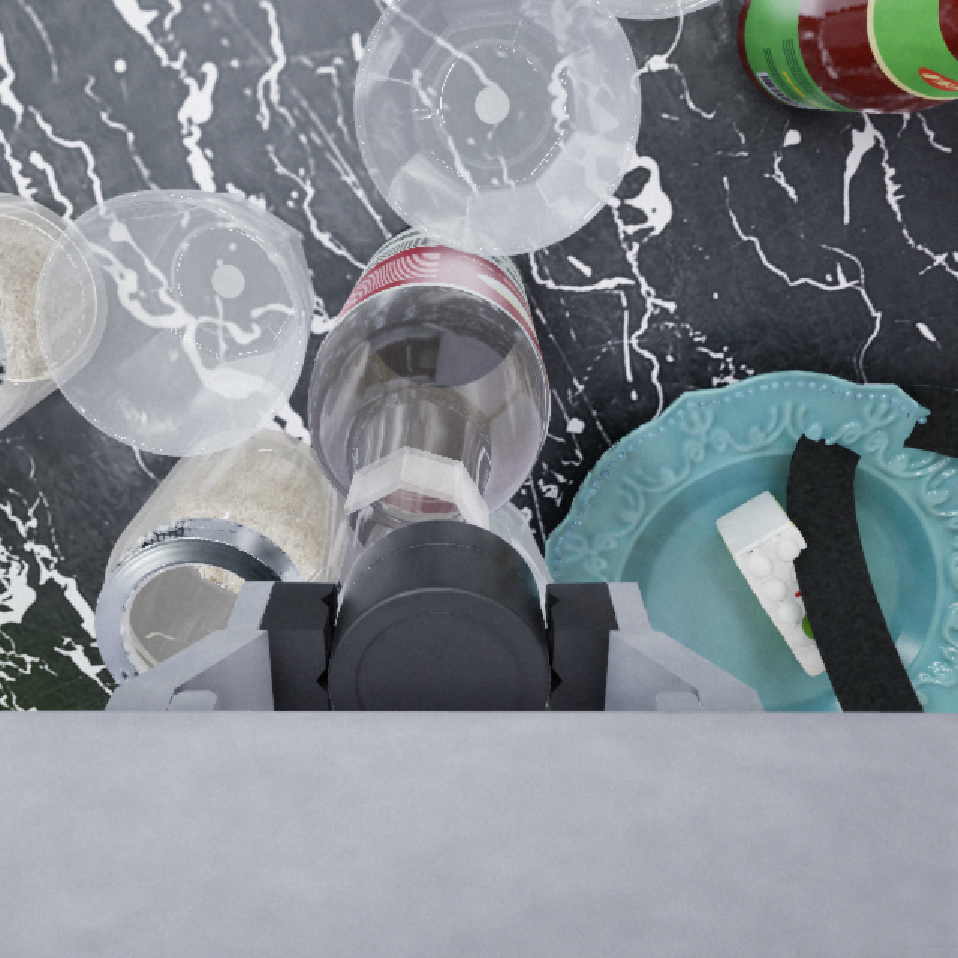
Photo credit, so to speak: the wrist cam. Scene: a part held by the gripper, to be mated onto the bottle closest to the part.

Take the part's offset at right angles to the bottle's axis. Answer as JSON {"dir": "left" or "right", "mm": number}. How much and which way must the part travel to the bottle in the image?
{"dir": "left", "mm": 6.4}
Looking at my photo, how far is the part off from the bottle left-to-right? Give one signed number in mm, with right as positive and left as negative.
+6.4 mm
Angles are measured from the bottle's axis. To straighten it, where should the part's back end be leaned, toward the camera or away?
It should be leaned toward the camera.
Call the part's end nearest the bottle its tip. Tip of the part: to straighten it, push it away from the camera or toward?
Away
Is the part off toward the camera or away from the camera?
away from the camera
